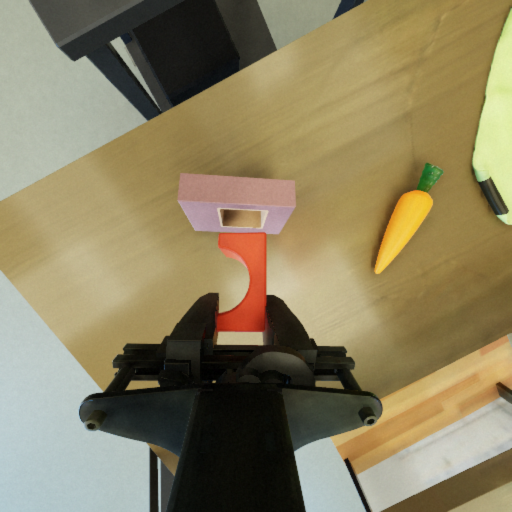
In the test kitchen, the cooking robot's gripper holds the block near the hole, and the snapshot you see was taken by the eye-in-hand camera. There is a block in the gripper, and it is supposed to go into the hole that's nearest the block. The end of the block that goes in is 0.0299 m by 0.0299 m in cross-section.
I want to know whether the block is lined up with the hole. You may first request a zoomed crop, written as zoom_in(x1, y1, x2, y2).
zoom_in(160, 130, 380, 350)
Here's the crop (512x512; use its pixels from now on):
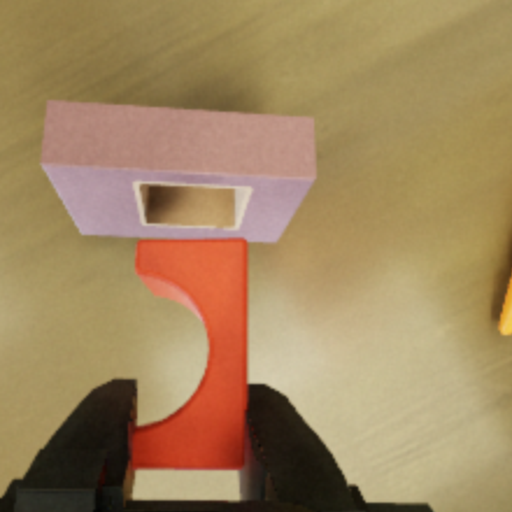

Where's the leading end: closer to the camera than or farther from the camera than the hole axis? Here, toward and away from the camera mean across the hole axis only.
closer

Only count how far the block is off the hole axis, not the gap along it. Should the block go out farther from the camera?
Yes

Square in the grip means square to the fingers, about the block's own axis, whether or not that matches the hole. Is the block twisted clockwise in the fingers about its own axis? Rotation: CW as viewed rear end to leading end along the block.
no

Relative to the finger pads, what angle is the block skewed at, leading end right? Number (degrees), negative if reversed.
-2

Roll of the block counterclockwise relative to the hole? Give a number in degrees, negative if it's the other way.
7

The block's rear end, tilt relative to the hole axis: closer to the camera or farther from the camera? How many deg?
farther, 1 degree

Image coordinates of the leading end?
[196, 253]

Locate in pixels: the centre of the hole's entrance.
[191, 208]

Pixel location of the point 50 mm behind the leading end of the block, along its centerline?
[194, 428]

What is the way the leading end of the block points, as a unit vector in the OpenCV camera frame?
[0.00, -0.98, 0.21]

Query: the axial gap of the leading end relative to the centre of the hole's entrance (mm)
24 mm

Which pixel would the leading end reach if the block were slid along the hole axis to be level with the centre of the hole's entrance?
[198, 180]
